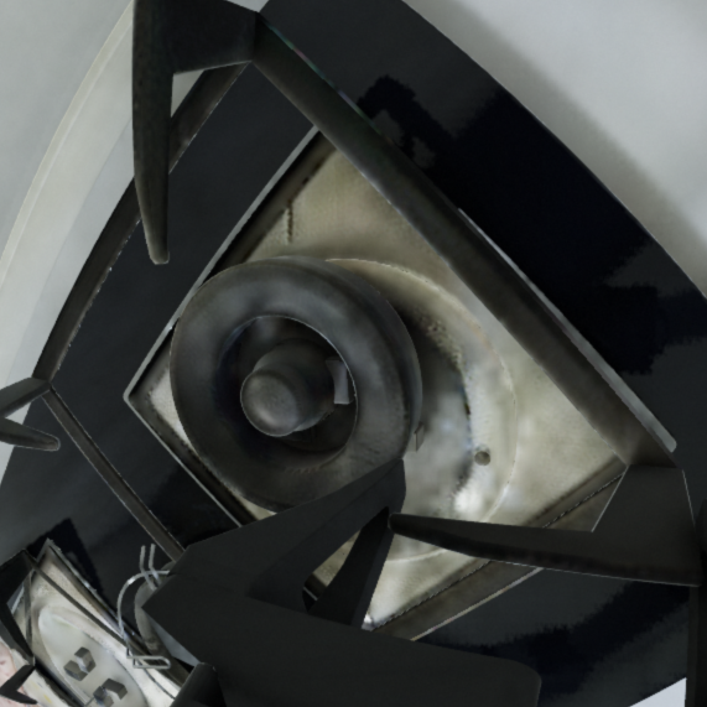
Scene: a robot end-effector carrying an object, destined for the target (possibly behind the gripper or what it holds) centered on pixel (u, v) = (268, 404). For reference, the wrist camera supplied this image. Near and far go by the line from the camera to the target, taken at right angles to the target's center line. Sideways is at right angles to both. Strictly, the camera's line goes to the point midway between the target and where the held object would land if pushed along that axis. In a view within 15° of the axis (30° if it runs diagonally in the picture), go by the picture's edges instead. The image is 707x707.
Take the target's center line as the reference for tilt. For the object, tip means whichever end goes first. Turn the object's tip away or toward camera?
away
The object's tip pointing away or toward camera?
toward
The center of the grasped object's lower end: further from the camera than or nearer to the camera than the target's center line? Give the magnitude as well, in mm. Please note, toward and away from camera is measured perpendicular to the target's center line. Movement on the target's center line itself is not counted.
Nearer, 14.4 mm
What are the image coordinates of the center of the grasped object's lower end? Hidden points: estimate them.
(267, 421)
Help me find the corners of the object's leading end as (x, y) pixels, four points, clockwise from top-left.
(253, 7), (688, 473), (307, 691), (30, 379)
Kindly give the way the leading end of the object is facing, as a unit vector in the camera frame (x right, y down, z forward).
[0.28, -0.30, 0.91]
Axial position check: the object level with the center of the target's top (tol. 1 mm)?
No
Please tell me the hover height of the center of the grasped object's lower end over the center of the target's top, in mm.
26.3 mm
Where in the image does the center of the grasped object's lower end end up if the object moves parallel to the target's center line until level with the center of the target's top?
(297, 398)
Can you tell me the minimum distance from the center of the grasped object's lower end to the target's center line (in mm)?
15.4 mm
